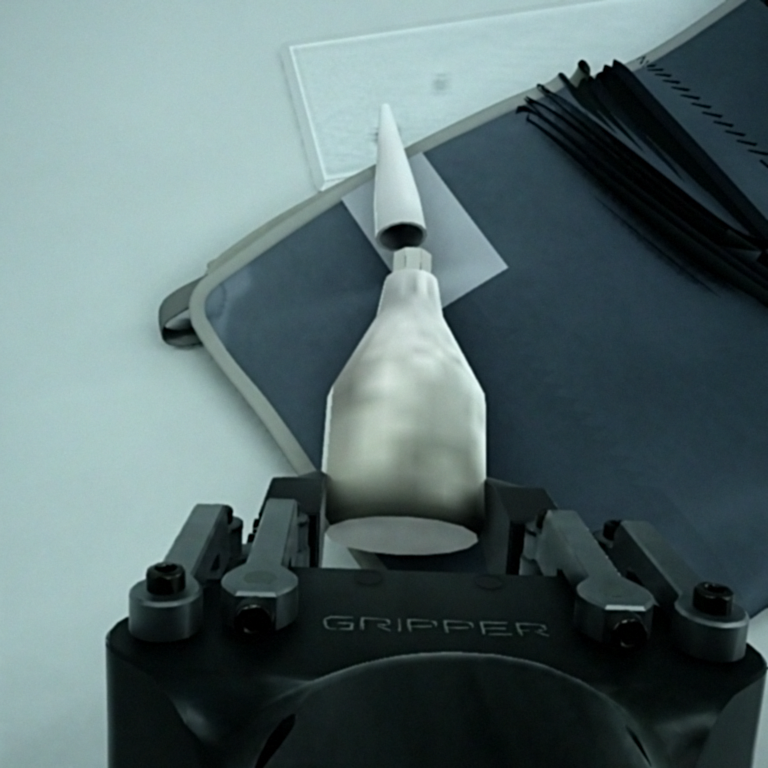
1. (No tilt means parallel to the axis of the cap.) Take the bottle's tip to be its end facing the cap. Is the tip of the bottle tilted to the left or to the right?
The tip is tilted to the right.

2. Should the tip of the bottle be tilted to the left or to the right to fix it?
The tip should be tilted to the left.

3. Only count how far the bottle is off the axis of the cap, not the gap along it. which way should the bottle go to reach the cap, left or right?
left

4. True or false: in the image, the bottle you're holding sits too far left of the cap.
False

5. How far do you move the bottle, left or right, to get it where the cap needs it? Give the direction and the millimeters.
2.5 mm left
